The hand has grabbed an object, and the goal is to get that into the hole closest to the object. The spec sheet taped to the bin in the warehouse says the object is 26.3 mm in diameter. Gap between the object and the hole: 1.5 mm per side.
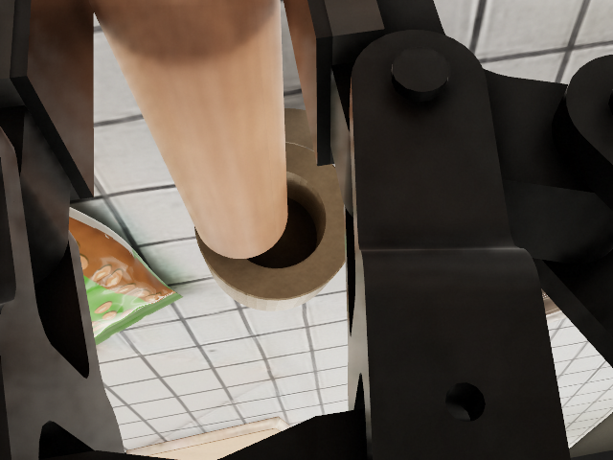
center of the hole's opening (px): (276, 218)
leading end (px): (241, 215)
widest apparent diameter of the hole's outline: 101 px
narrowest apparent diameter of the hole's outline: 98 px
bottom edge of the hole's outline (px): (275, 268)
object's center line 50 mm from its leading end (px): (224, 146)
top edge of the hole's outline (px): (276, 170)
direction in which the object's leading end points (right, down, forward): [-0.01, 0.28, 0.96]

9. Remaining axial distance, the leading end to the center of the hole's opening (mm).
Unclear from nearly end-on: roughly 0 to 9 mm. A look from the side would help.
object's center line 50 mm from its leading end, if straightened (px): (237, 169)

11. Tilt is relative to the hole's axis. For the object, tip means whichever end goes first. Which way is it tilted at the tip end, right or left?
right

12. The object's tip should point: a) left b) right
a

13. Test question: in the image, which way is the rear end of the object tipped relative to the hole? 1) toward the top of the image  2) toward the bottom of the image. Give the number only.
1

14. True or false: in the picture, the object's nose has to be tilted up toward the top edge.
True

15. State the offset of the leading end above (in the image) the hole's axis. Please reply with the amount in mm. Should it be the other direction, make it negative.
0

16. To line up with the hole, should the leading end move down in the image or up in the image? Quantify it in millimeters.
0 mm
